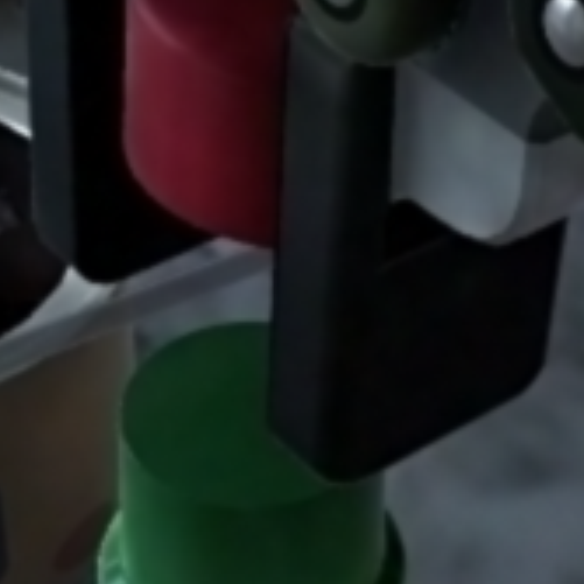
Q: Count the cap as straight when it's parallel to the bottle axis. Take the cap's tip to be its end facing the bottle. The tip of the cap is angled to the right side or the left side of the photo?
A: It is angled to the left side.
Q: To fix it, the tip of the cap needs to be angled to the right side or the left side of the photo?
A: It needs to be angled to the right side.
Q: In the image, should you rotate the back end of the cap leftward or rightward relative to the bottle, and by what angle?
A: Leftward, 3.0°
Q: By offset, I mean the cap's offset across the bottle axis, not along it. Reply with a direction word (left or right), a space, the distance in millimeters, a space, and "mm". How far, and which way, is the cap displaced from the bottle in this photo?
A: right 3.0 mm
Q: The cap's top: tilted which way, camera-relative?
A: Away from the camera.
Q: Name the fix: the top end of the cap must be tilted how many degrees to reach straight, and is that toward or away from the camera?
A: 3.3 degrees toward the camera
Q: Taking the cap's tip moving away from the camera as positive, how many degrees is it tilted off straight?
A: -3.3°
